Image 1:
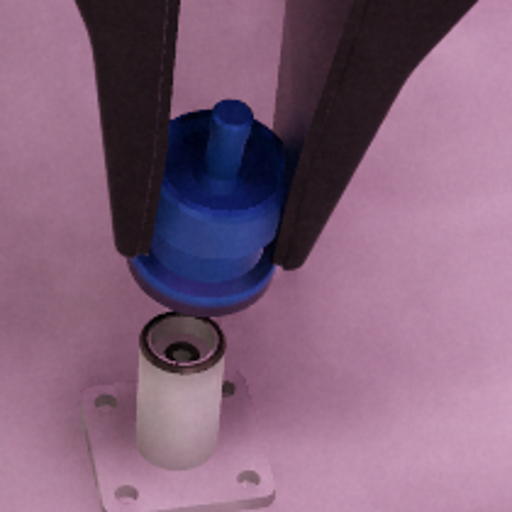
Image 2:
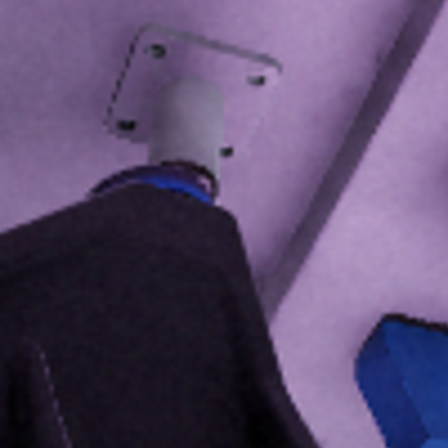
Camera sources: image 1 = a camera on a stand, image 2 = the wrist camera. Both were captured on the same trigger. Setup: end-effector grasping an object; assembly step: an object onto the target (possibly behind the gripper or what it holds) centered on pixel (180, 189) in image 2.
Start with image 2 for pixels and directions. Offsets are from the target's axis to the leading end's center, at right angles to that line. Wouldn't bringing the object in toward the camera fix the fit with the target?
No
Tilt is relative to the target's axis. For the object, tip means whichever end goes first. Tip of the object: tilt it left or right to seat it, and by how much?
Right by 10°
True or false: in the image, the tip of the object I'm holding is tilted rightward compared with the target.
False
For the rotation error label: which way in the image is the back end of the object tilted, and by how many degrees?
Right, 10°
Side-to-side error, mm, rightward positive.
-3.4 mm
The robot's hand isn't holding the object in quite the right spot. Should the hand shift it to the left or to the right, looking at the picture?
It should shift it to the right.
